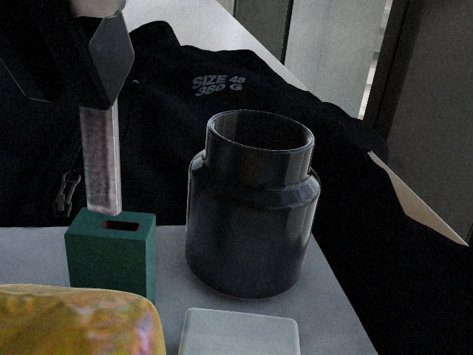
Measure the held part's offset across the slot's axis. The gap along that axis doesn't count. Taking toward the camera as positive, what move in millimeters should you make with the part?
-2.9 mm
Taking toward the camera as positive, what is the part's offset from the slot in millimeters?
2.9 mm
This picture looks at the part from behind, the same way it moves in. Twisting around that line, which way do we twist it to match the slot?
Counterclockwise.
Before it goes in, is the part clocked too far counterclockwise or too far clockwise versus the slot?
clockwise
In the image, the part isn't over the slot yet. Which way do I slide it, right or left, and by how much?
Right, 4.8 mm
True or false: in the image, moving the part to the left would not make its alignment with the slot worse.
False
